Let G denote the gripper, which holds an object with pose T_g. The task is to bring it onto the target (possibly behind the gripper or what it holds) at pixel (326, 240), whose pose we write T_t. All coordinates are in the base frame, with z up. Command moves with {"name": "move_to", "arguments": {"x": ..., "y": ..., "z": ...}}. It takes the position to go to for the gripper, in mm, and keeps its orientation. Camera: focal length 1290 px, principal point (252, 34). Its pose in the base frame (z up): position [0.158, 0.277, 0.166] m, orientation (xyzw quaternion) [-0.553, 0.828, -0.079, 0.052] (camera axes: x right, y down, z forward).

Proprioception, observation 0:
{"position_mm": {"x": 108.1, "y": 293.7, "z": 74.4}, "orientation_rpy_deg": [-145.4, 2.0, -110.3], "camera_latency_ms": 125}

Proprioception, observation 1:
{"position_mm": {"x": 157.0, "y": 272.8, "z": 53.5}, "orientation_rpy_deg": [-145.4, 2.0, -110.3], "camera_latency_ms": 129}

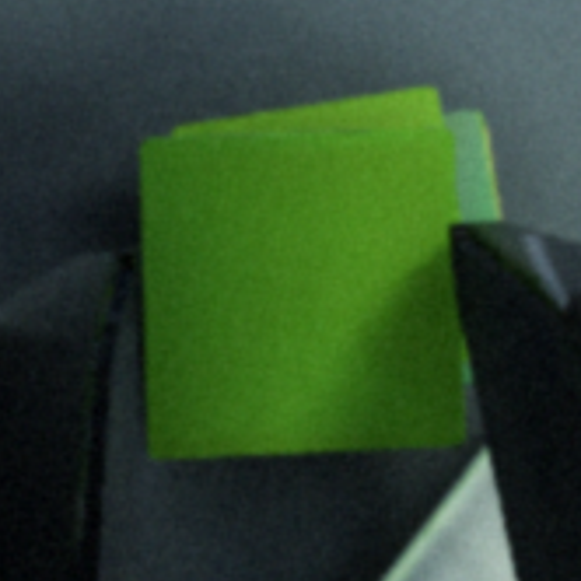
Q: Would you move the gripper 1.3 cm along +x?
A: {"name": "move_to", "arguments": {"x": 170.0, "y": 272.8, "z": 53.5}}
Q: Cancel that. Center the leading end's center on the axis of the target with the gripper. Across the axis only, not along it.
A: {"name": "move_to", "arguments": {"x": 159.8, "y": 268.3, "z": 53.5}}
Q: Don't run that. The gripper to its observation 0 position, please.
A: {"name": "move_to", "arguments": {"x": 108.1, "y": 293.7, "z": 74.4}}
